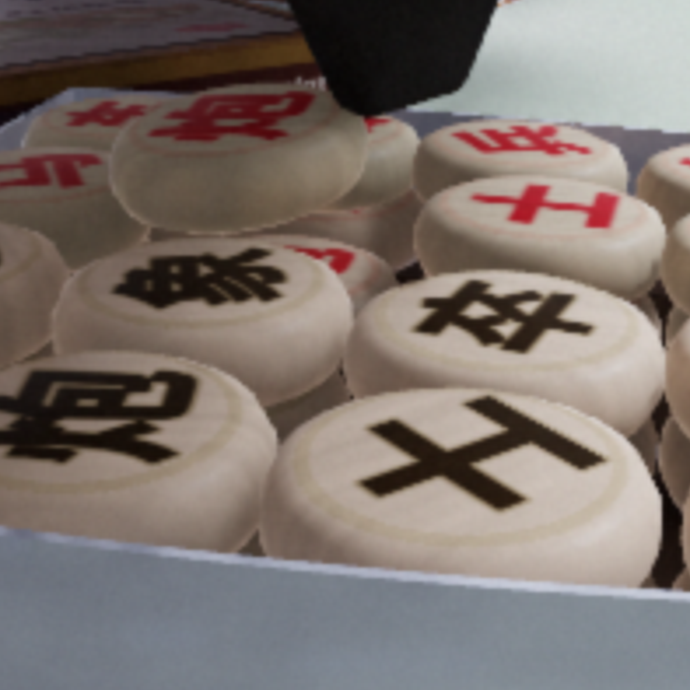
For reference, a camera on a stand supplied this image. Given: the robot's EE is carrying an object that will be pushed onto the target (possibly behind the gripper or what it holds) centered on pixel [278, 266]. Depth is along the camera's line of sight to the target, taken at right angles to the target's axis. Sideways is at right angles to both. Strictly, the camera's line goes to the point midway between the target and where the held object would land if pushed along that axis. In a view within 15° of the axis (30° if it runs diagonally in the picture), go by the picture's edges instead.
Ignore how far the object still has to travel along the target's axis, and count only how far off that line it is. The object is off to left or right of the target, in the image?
Left

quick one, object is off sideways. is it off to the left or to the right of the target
to the left

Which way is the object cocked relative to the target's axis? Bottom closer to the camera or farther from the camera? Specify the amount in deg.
5° farther

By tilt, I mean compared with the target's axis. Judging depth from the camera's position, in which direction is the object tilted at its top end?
Toward the camera's position

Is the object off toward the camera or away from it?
toward
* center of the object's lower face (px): (243, 191)
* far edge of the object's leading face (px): (243, 149)
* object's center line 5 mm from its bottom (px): (237, 145)
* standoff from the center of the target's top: 8.8 mm
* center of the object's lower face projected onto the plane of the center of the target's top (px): (243, 273)
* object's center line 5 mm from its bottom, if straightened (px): (243, 143)
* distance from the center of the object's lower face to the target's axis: 4.2 mm
